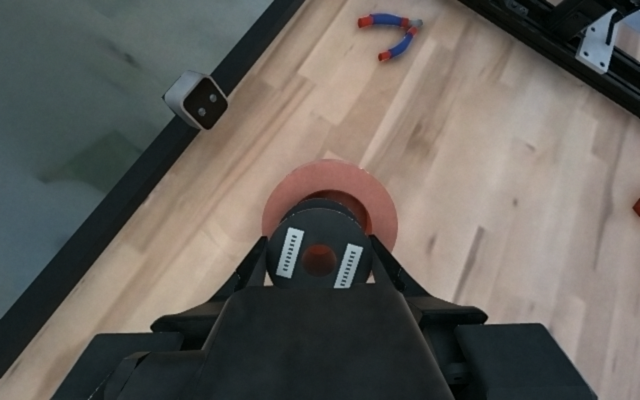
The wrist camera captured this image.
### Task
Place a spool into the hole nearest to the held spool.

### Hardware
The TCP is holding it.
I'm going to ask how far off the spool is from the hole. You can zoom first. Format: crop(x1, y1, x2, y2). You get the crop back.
crop(210, 110, 420, 320)
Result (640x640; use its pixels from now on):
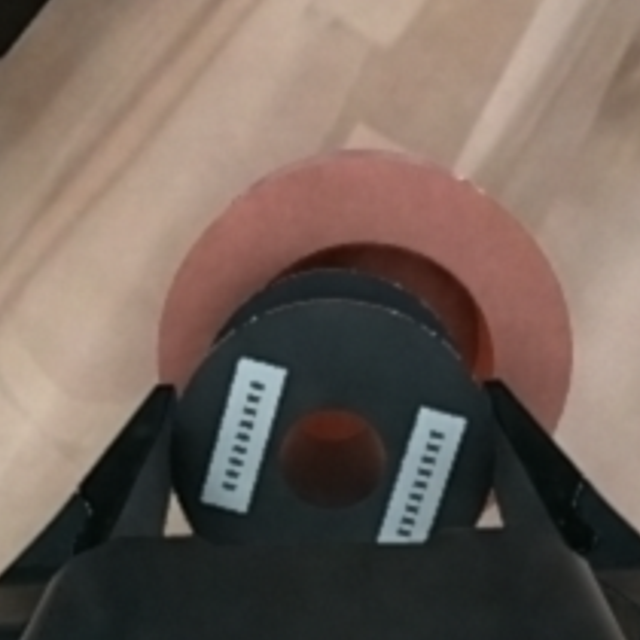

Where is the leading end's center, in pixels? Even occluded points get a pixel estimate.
[333, 399]

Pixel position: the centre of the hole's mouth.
[364, 368]

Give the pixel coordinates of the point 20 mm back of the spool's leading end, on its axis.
[332, 429]

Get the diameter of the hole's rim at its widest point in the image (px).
259

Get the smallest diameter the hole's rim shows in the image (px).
240

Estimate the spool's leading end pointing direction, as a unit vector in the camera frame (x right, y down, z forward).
[0.01, -0.19, 0.98]

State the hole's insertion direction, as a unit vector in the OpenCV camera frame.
[0.01, -0.25, 0.97]

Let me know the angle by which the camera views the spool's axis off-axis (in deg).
21

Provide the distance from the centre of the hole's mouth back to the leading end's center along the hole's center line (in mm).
10.9

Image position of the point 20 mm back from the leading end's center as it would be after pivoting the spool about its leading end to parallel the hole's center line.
[332, 434]

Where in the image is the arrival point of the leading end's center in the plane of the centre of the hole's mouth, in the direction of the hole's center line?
[333, 383]

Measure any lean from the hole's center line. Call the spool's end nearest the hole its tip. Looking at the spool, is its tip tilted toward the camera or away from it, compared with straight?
away

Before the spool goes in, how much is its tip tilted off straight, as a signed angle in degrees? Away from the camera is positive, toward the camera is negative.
+4°

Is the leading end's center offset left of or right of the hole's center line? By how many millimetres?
8.7 mm left

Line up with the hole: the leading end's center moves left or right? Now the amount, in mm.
8.7 mm right

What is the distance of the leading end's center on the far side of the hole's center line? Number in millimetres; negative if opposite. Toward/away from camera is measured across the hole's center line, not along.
4.2
